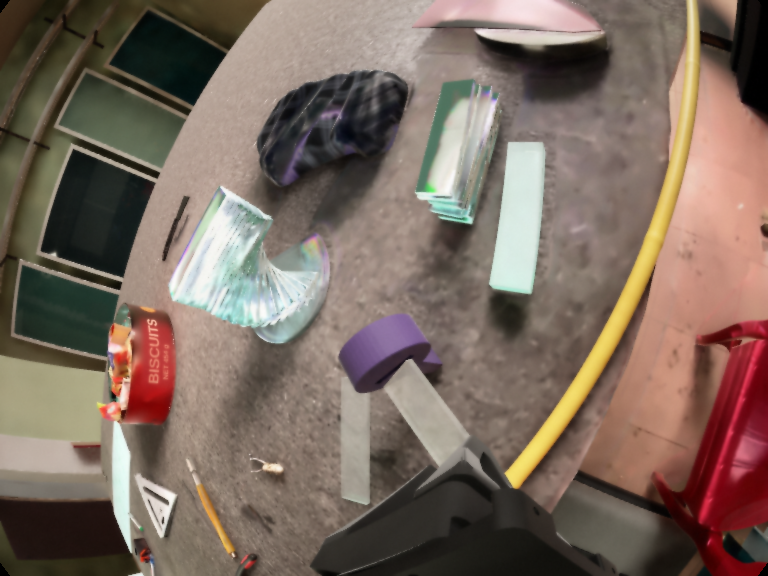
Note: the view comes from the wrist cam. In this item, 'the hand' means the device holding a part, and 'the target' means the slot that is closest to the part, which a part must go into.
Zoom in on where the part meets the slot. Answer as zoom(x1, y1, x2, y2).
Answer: zoom(310, 290, 480, 460)
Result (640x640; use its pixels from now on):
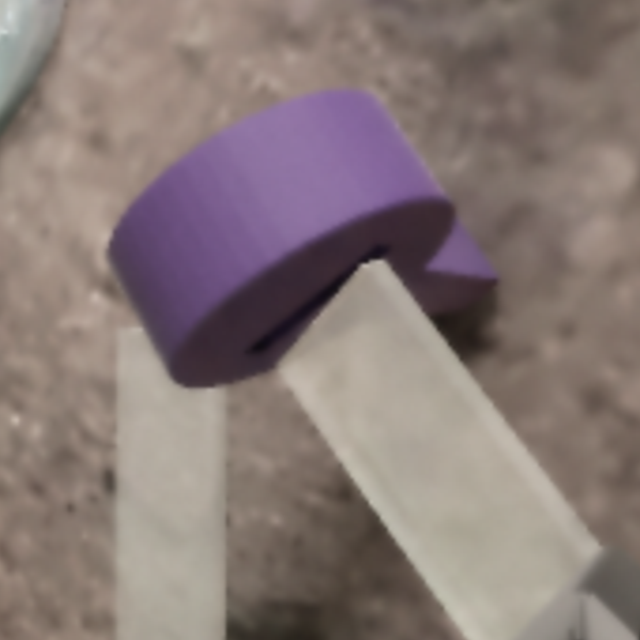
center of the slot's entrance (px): x=317, y=301
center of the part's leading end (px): x=326, y=314
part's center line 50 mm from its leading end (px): x=515, y=574
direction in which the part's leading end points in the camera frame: [-0.53, -0.68, 0.50]
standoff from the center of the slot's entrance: 2.5 mm
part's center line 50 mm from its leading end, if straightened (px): x=500, y=585
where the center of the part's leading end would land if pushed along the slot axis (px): x=318, y=300

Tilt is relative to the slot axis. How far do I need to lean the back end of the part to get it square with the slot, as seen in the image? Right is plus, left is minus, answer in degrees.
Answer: -3°

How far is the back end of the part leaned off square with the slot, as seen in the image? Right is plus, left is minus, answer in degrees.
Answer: 3°

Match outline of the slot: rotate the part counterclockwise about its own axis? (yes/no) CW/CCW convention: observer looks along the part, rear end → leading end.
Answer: no
